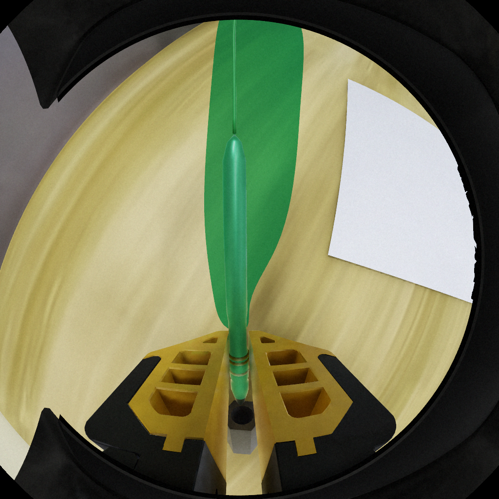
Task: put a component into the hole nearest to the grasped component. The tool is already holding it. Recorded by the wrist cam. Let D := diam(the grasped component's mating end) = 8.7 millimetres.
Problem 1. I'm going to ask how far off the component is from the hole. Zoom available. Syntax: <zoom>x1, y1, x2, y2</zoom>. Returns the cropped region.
<zoom>190, 340, 290, 440</zoom>
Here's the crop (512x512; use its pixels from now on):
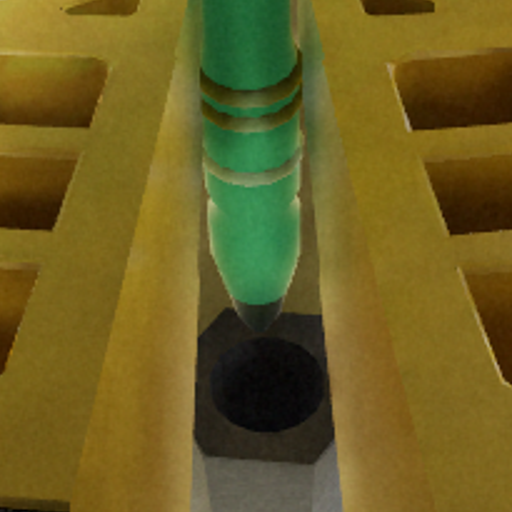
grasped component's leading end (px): (259, 327)
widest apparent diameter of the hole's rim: 116 px
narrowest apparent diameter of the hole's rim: 95 px
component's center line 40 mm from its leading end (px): (247, 66)
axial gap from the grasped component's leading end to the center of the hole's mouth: 6.3 mm
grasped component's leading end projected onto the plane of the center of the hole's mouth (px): (260, 353)

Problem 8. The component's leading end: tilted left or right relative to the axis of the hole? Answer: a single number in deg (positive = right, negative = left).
0

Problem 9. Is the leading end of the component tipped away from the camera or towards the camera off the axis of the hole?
towards

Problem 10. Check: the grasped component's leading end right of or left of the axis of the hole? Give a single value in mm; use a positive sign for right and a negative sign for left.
-0.6

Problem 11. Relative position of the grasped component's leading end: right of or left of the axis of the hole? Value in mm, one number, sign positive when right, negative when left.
-0.6

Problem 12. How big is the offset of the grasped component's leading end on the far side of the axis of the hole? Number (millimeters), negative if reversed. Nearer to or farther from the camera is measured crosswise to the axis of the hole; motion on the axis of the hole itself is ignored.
4.1

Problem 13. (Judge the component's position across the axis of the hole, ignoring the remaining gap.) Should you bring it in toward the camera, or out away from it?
In toward the camera
